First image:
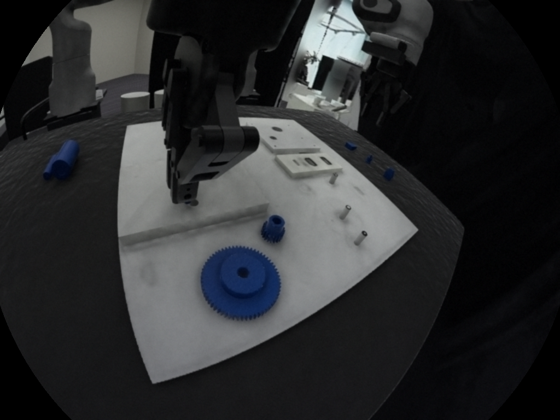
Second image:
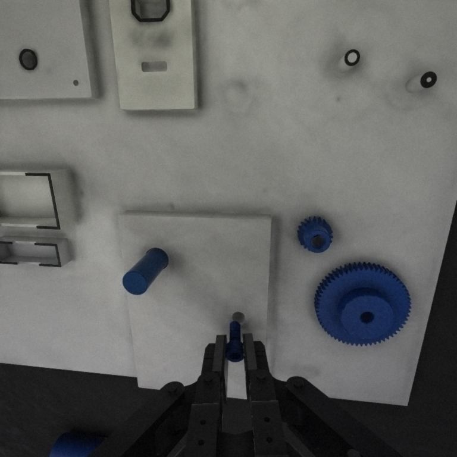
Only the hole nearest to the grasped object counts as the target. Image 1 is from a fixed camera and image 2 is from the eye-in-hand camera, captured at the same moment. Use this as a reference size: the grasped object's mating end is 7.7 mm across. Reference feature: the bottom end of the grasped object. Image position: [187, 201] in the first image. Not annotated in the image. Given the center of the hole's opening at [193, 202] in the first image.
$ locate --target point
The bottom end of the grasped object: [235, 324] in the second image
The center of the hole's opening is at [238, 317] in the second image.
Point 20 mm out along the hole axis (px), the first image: [193, 186]
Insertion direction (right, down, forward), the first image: [-0.27, 0.70, 0.66]
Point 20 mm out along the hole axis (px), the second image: [235, 335]
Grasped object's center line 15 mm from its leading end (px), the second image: [235, 341]
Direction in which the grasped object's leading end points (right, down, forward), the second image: [0.02, -0.47, 0.88]
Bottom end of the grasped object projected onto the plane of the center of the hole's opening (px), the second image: [235, 323]
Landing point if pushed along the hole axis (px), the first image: [187, 202]
